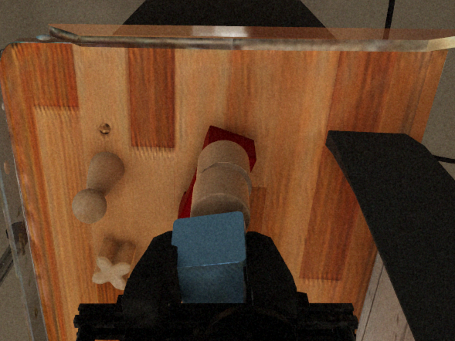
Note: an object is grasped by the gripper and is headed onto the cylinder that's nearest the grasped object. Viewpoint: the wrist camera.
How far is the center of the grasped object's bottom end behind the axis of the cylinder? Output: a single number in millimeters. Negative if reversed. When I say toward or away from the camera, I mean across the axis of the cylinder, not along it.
0.0
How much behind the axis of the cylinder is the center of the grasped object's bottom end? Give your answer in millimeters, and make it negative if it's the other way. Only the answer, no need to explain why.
0.0
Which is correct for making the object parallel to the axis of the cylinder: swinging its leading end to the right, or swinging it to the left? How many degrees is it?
right, 1°
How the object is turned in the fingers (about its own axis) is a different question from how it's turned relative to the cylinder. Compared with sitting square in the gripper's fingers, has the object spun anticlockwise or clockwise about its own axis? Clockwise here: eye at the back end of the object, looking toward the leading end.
anticlockwise
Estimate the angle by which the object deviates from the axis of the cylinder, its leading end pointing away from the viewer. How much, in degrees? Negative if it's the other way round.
-11
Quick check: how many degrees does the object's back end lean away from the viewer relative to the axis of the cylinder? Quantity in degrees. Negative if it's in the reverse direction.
11
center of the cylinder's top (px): (220, 220)
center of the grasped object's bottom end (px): (213, 238)
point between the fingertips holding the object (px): (212, 253)
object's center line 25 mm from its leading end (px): (213, 281)
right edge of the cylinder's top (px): (250, 220)
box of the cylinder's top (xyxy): [190, 194, 250, 244]
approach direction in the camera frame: [0.11, -0.53, 0.84]
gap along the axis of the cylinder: 15.8 mm
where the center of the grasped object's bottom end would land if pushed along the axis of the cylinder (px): (214, 219)
